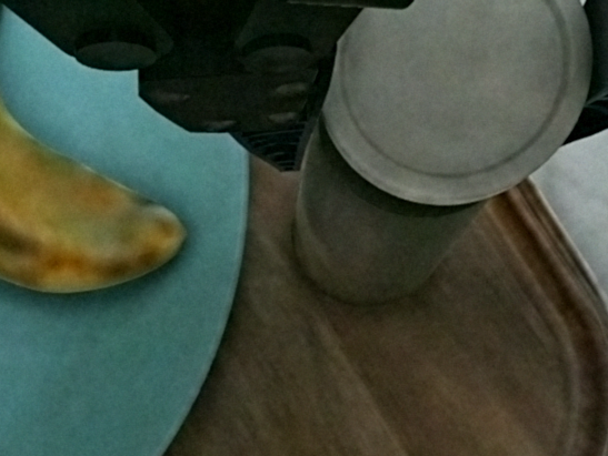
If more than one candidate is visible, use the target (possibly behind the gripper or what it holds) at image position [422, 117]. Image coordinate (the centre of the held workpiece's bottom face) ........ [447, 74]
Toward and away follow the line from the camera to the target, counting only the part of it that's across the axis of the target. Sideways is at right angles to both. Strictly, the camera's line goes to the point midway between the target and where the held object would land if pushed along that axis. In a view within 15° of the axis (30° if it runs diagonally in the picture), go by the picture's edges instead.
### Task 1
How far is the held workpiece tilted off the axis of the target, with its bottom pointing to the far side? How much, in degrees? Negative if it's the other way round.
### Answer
3
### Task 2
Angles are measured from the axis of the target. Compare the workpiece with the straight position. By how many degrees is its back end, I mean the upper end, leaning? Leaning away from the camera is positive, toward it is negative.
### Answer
-3°
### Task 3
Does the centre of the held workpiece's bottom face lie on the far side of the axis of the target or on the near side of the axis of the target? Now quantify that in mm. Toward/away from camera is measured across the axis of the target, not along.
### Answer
Near side, 3 mm
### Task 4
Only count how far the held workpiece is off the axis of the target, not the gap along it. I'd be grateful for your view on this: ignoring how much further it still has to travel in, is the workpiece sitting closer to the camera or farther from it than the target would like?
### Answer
closer
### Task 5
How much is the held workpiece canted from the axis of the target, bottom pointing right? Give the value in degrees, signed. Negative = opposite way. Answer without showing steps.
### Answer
-2
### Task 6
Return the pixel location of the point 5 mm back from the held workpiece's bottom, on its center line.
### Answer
[454, 62]
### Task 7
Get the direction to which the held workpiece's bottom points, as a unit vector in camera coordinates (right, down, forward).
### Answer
[0.07, -0.02, 1.00]
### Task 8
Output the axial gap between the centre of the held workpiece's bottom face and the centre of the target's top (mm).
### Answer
26 mm
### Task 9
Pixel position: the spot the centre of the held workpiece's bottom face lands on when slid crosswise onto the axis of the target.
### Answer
[452, 58]
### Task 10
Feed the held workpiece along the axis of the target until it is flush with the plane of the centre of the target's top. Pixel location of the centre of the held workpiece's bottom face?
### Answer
[417, 131]
